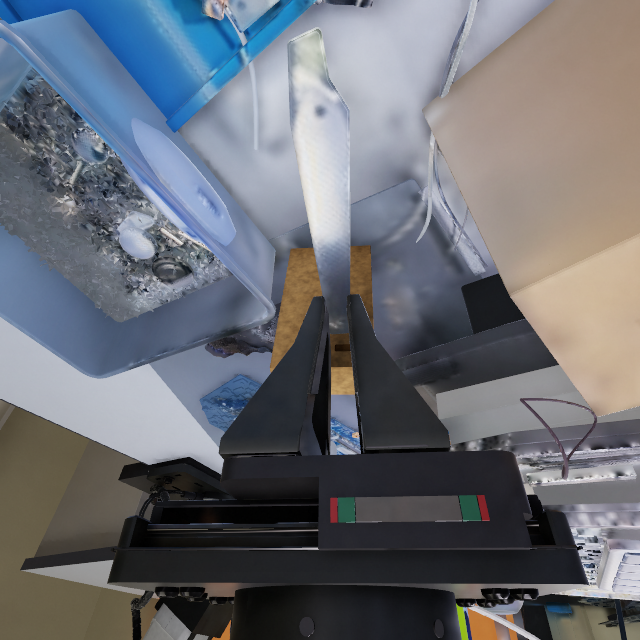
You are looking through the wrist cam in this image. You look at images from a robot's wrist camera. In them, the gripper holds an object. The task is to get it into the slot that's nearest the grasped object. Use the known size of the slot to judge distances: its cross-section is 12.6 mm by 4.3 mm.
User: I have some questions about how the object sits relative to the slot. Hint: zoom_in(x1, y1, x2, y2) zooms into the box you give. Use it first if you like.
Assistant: zoom_in(300, 270, 420, 390)
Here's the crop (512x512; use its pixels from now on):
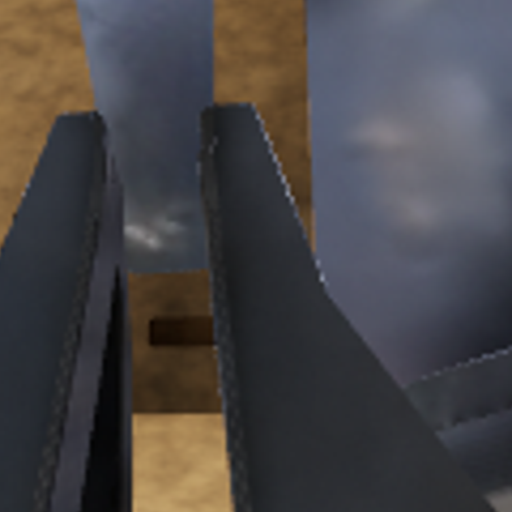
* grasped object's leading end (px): (171, 267)
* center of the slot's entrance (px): (203, 331)
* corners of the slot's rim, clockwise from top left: (148, 317), (259, 316), (259, 346), (147, 347)
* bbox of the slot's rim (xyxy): [147, 316, 259, 347]
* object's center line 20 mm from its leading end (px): (161, 148)
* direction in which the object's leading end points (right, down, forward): [0.09, 0.60, 0.79]
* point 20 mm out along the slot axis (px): (194, 213)
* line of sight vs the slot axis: 38°
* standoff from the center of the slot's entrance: 13.7 mm
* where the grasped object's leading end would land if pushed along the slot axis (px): (178, 346)
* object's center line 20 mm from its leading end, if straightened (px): (158, 135)

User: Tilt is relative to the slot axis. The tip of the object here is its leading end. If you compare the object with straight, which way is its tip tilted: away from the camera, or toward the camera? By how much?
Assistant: Away from the camera, 5 degrees

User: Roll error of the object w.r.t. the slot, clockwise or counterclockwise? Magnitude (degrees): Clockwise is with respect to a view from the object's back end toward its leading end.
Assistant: 4° counterclockwise

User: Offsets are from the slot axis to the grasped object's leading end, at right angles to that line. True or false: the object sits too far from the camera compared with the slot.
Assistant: False

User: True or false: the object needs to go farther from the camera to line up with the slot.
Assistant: True

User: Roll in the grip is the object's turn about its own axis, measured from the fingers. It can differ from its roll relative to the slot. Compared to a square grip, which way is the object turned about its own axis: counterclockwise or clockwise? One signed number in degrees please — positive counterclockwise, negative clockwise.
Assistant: 1
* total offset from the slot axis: 3.4 mm
